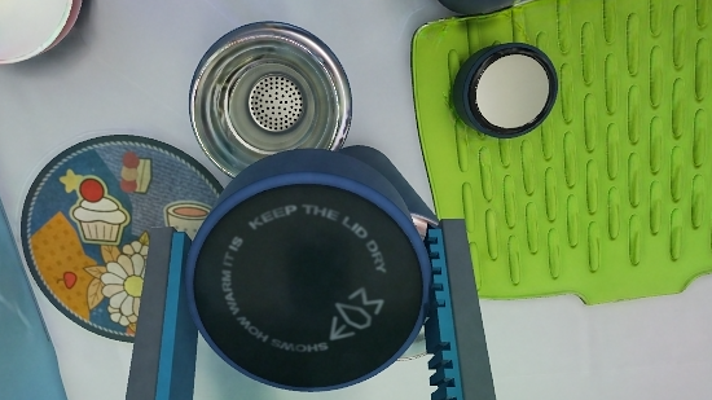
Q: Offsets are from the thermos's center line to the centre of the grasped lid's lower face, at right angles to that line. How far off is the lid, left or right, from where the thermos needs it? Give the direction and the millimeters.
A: 16.1 mm right

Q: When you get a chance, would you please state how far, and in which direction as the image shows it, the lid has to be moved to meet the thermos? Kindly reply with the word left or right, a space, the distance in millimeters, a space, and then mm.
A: left 16.1 mm

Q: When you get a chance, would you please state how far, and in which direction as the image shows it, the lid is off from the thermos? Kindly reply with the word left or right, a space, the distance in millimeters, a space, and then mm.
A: right 16.1 mm

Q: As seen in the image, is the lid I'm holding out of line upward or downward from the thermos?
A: downward

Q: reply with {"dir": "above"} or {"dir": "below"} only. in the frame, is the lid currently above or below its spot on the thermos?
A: {"dir": "below"}

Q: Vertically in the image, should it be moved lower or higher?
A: Higher

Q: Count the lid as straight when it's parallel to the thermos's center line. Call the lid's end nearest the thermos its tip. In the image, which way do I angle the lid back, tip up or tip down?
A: Tip down

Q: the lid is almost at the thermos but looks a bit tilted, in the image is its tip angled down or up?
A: its tip is angled up.
